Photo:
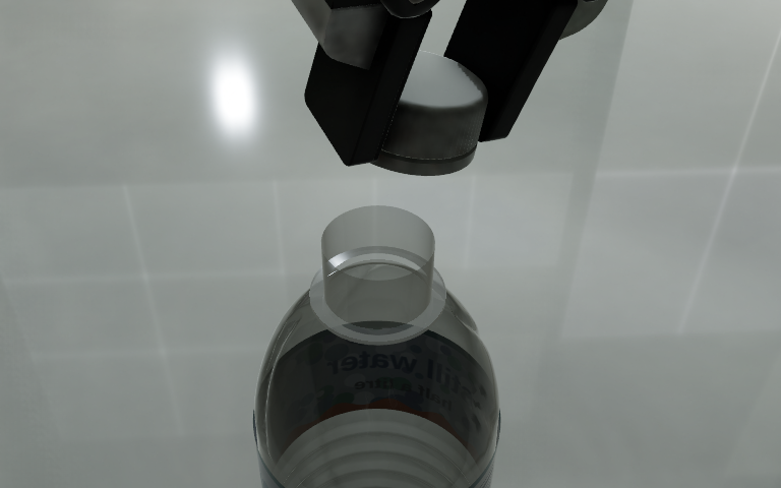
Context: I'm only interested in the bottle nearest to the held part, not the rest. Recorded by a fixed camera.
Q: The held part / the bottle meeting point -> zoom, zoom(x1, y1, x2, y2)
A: zoom(270, 0, 700, 430)
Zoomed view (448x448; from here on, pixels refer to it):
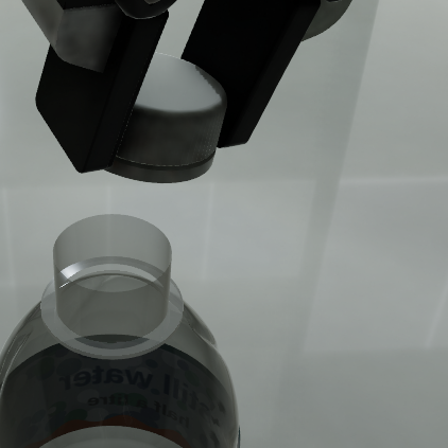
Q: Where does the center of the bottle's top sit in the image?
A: (112, 301)
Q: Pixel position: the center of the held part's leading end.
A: (141, 144)
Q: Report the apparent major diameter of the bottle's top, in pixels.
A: 143 px
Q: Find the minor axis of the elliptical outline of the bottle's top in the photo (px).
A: 99 px
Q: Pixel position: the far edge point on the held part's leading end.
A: (140, 111)
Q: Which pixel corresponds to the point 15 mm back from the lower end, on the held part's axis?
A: (156, 78)
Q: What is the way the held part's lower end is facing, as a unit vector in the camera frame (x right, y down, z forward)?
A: [-0.18, 0.80, 0.57]
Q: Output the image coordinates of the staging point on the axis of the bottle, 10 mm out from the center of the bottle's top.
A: (112, 268)
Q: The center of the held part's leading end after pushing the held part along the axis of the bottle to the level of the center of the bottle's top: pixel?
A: (137, 272)
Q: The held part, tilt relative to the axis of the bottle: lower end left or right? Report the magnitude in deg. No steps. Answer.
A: Left, 10°
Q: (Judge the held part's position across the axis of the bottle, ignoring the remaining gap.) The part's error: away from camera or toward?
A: Away from the camera.
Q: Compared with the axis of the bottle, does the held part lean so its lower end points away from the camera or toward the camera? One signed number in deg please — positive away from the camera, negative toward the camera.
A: -6
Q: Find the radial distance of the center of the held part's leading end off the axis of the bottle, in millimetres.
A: 11.4 mm
